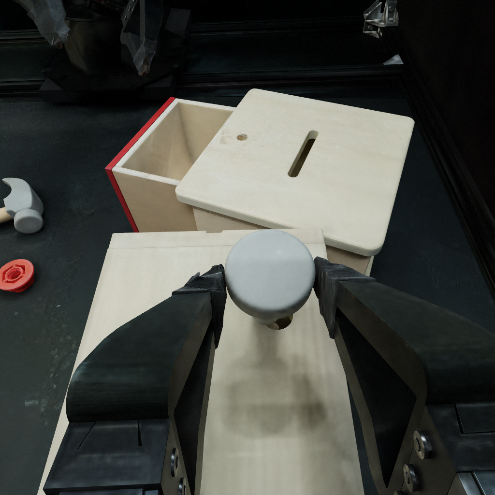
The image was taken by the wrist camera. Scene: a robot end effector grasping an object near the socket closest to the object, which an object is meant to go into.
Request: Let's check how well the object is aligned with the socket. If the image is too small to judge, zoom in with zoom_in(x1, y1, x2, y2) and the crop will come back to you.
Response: zoom_in(200, 230, 320, 350)
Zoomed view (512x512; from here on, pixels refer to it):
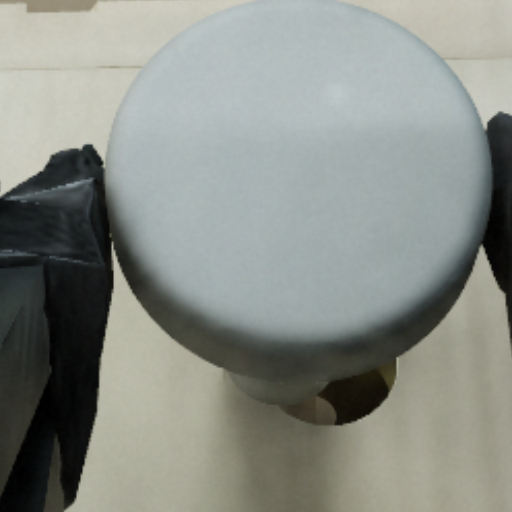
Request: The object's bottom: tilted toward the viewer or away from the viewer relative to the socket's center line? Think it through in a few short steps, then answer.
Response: If it were straight, the object would be seen about 28° from end-on
It's seen about 17° from end-on
Its upper end leans 28 - 17 = 11° toward the viewer, so its bottom points away from the viewer
Answer: Away
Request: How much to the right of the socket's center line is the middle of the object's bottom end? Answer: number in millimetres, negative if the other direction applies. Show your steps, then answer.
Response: Bottom at (280, 348), socket at (327, 360)
Gap along the axis ≈ 2.2 mm
Pushed straight in, it lands at (280, 357)
Its miss has a component of 46.4 px to the left
Scale that way ≈ 8.53 px/mm
Offset = 46.4 / 8.53 = 5.4 mm
Answer: -5.4
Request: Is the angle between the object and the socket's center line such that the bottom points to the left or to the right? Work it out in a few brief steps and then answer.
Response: Bottom at (280, 348)
50 mm back along its center line: (296, 184)
If it were straight, that would be at (278, 90)
The difference has a component of 20.5 px to the right
At about 11.08 px/mm, that's 20.5 / 11.08 = 1.9 mm
Its upper end leans asin(1.9 / 50) = 2° that way, so its bottom points to the left
Answer: Left
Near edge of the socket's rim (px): (326, 425)
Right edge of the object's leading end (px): (339, 350)
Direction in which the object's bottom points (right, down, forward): [0.01, 0.44, 0.90]
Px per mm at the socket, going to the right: 8.6
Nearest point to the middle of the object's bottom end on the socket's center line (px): (327, 351)
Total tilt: 11°
